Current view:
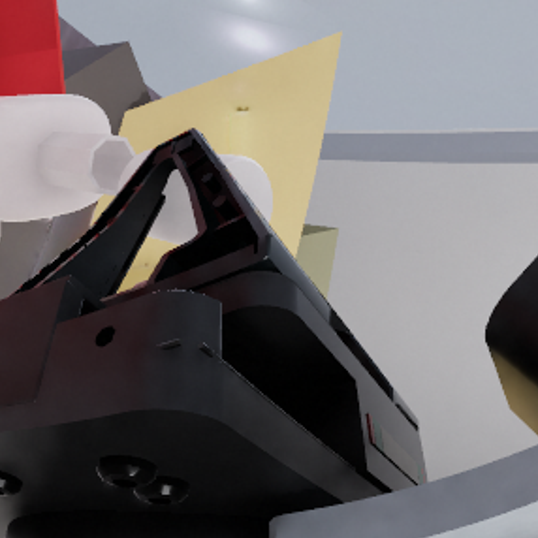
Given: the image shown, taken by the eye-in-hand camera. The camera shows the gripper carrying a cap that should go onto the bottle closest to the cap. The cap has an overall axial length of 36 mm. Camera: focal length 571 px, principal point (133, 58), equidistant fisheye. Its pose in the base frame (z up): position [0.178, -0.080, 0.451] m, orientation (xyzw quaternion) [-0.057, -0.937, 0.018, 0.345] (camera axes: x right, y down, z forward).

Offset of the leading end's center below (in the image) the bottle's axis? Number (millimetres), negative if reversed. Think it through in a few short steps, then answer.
Leading end at (154, 192), bottle at (113, 165)
Gap along the axis ≈ 21.8 mm
Pushed straight on, it lands at (109, 185)
Its miss has a component of 20.8 px toward the bottom of the picture
Scale that way ≈ 3.08 px/mm
Offset = 20.8 / 3.08 = 6.8 mm
Answer: 6.8
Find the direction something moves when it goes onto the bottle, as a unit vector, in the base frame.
[0.00, 0.00, -1.00]
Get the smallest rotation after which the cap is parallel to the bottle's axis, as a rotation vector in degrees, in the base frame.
[-1, -7, 0]
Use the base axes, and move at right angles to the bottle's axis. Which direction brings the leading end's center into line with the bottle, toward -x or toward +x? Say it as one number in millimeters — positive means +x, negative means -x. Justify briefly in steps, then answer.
Move toward the bottom of the picture ≈ -6.8 mm, along [0.33, 0.94, 0.00]
Move away from the viewer ≈ 0.5 mm, along [-0.94, 0.33, 0.00]
x: -6.8 × 0.33 + 0.5 × -0.94 = -2.7 mm
Answer: -2.7
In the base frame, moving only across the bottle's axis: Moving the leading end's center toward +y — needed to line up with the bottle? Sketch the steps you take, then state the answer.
Move toward the bottom of the picture ≈ -6.8 mm, along [0.33, 0.94, 0.00]
Move away from the viewer ≈ 0.5 mm, along [-0.94, 0.33, 0.00]
y: -6.8 × 0.94 + 0.5 × 0.33 = -6.2 mm
Answer: no
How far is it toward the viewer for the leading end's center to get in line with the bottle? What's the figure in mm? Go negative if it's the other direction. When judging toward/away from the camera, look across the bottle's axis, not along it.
-0.5
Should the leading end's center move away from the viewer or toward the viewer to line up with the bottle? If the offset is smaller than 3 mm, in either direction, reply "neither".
neither
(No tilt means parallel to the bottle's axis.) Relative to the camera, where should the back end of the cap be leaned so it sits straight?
Away from the camera
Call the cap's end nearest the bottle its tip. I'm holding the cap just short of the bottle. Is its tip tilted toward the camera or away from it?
Away from the camera.
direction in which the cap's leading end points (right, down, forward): [-0.55, 0.09, 0.83]
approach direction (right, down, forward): [-0.64, 0.07, 0.76]
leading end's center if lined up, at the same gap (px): (159, 170)
